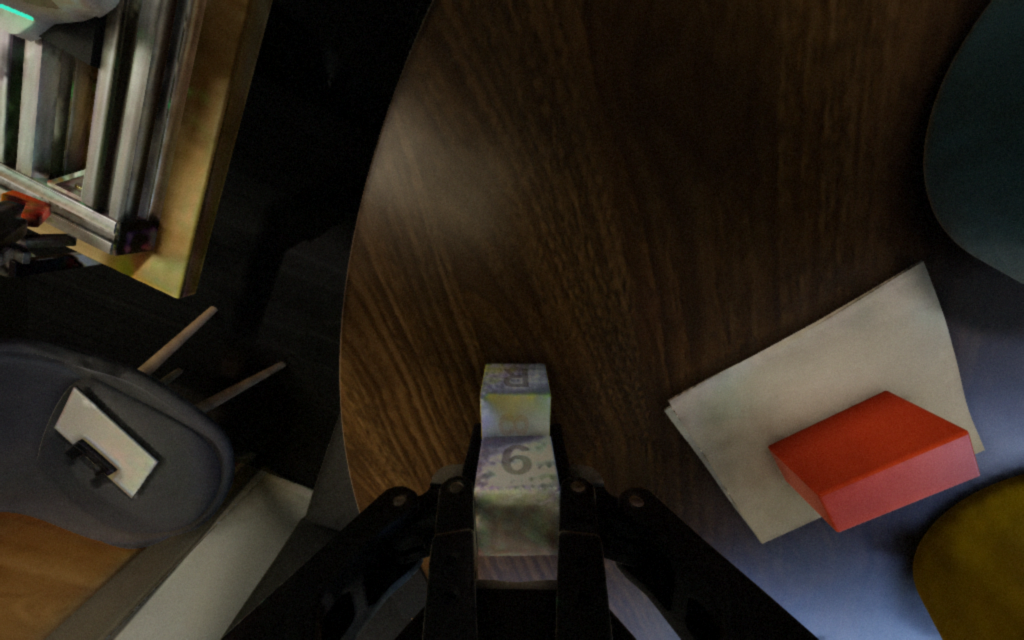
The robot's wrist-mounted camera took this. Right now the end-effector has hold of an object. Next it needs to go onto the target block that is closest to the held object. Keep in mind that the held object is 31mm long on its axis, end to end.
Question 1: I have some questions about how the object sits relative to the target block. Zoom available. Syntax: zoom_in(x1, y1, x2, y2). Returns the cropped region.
zoom_in(400, 330, 610, 540)
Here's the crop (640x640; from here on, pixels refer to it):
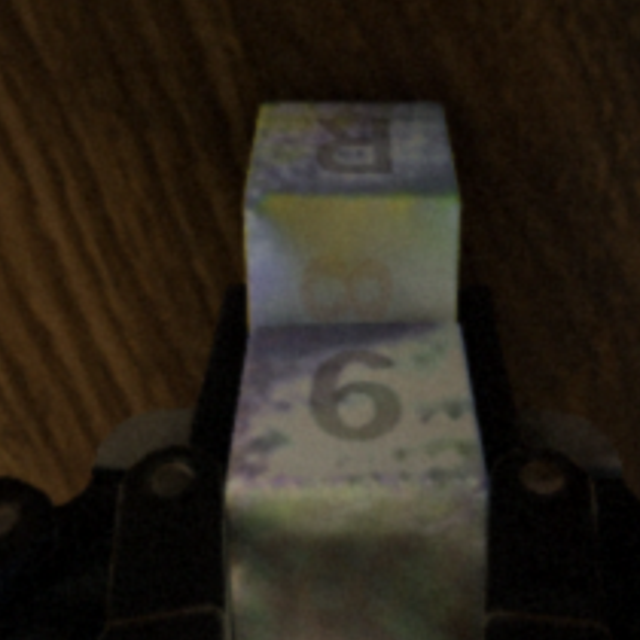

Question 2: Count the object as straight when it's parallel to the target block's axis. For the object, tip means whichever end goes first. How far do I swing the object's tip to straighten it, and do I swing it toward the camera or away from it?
4.0°, toward the camera

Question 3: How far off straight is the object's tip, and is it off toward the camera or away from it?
4.0°, away from the camera

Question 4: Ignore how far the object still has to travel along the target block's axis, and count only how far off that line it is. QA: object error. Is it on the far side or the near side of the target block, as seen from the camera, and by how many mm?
Far side, 19 mm

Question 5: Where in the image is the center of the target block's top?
(352, 290)

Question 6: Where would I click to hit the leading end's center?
(356, 408)

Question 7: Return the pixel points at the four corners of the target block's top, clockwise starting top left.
(241, 199), (462, 197), (456, 375), (249, 376)

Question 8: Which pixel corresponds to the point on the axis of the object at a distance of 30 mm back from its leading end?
(358, 589)

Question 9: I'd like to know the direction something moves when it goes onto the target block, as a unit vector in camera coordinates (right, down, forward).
[0.00, -0.33, 0.94]

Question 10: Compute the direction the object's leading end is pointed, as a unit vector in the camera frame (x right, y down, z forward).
[0.01, -0.27, 0.96]

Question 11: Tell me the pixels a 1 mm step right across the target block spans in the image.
7.2

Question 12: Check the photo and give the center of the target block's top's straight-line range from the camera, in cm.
14.5 cm

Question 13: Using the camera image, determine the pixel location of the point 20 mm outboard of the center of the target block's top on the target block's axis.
(353, 396)

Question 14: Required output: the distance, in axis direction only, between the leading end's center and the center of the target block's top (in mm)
2 mm

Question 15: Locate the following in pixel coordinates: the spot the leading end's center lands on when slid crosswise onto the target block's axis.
(352, 297)

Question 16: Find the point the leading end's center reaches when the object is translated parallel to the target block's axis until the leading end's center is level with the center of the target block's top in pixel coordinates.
(356, 401)

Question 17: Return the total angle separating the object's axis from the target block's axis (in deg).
4.1°
